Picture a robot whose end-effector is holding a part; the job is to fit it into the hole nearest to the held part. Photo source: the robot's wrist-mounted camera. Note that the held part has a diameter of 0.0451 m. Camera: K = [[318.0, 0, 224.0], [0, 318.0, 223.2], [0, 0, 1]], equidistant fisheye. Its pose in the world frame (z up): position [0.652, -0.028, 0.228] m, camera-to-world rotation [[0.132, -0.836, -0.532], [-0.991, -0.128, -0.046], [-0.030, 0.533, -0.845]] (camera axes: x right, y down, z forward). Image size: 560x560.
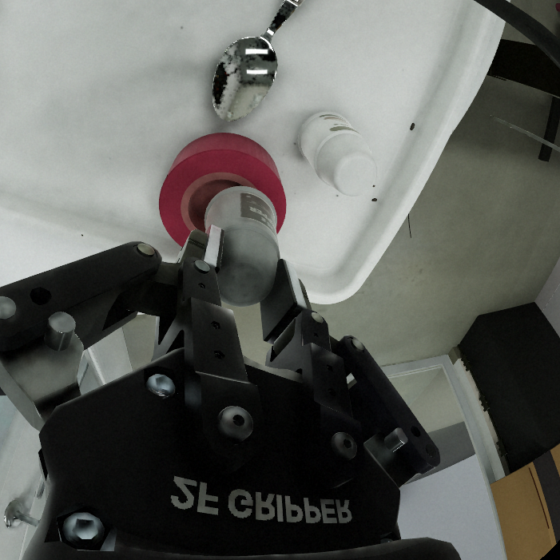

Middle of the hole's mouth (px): (222,210)
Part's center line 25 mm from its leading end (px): (240,237)
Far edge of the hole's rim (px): (222,238)
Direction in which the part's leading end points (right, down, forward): [0.04, -0.38, 0.93]
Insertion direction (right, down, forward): [0.03, -0.53, 0.85]
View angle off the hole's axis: 30 degrees
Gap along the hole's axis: 16.5 mm
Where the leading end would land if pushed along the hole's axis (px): (240,207)
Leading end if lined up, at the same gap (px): (221,223)
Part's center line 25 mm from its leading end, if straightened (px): (241,243)
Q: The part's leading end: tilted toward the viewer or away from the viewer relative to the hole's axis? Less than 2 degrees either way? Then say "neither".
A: Away
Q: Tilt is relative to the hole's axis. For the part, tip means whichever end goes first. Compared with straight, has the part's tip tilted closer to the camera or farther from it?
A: Farther from the camera.
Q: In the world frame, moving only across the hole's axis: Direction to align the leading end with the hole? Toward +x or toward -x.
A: -x
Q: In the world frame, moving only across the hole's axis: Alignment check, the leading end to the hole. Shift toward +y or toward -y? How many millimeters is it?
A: 11.7 mm +y
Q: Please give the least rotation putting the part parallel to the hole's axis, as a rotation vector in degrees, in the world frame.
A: [2, -10, 0]
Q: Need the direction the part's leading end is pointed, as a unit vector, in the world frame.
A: [-0.17, -0.03, -0.98]
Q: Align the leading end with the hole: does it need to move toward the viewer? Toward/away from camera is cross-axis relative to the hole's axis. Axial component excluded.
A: No
